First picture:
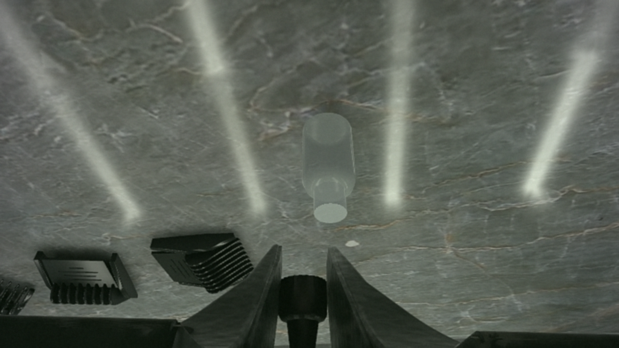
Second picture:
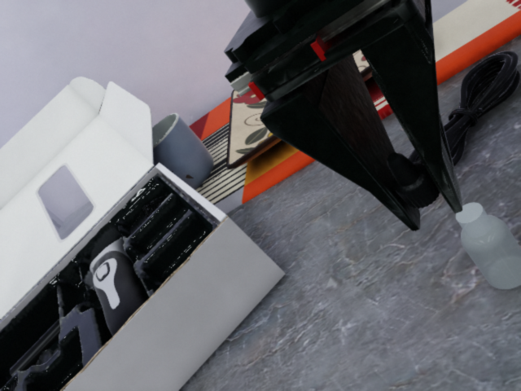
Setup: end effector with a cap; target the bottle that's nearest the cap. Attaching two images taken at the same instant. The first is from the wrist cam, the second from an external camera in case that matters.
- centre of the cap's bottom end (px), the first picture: x=303, y=281
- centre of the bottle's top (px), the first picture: x=330, y=213
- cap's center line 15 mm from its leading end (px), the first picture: x=302, y=330
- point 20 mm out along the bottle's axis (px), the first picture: x=332, y=264
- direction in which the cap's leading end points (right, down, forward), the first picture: [0.00, -0.86, 0.50]
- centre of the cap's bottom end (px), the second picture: x=423, y=192
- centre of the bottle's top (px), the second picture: x=468, y=212
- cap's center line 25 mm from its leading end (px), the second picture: x=393, y=157
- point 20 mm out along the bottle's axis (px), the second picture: x=447, y=181
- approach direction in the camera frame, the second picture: [0.61, 0.66, 0.43]
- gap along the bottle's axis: 23.4 mm
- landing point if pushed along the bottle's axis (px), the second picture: x=448, y=228
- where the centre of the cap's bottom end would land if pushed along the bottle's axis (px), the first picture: x=303, y=222

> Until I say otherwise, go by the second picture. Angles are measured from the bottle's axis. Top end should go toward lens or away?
away

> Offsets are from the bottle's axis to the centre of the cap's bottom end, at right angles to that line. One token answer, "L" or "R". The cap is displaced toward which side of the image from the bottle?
L

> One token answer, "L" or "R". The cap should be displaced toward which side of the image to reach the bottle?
R
